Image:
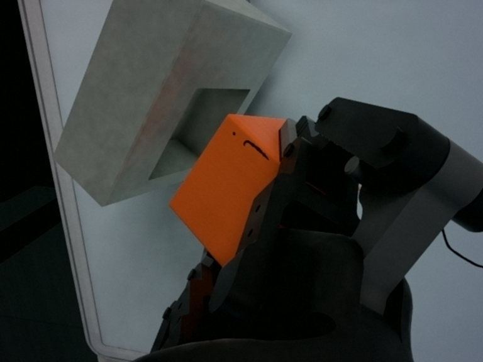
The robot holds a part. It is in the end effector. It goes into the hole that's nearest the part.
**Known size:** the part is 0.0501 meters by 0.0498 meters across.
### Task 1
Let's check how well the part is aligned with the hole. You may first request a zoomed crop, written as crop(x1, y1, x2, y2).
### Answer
crop(50, 10, 280, 240)
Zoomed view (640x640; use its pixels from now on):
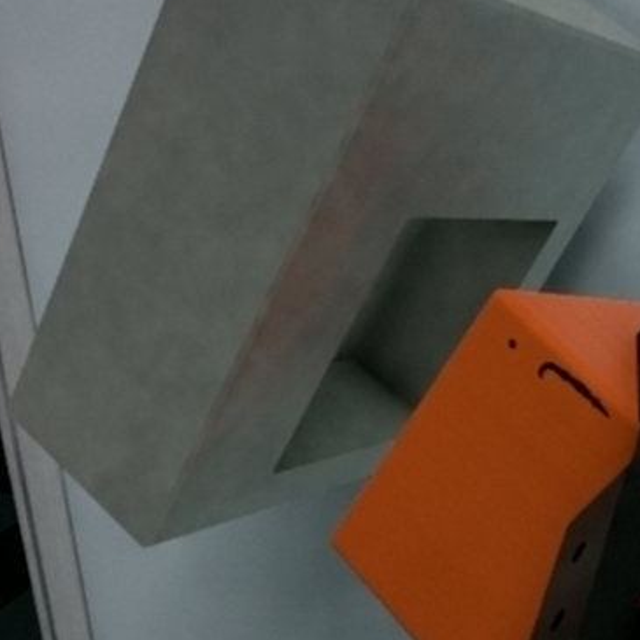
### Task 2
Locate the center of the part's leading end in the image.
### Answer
x=497, y=414
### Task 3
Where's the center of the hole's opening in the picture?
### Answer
x=423, y=340
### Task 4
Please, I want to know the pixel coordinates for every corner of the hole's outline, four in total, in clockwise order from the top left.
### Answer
x=408, y=216, x=559, y=220, x=434, y=428, x=270, y=475
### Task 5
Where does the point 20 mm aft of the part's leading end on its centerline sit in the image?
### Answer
x=579, y=496
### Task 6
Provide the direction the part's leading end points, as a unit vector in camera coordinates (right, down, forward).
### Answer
[-0.66, -0.67, 0.33]
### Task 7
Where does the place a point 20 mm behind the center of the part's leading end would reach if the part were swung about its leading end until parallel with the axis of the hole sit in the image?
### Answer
x=588, y=491
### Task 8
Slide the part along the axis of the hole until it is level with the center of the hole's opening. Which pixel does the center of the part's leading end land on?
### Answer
x=403, y=334
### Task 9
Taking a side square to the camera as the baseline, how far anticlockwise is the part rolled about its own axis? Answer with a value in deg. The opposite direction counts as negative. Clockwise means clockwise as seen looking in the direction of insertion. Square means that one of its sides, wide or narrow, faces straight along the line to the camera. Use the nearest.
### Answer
25
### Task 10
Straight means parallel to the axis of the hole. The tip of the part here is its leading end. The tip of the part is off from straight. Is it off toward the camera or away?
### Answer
away
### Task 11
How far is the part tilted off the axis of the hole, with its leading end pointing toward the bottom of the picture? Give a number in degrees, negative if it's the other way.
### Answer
-5
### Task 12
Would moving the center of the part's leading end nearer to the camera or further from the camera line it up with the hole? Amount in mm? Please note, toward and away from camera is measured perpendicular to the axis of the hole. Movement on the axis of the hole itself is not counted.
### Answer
Further, 8 mm
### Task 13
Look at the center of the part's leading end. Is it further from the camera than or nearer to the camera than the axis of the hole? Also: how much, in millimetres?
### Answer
Nearer, 8 mm
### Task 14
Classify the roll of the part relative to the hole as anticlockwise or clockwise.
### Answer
Clockwise
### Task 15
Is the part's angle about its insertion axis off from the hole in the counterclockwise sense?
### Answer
No.
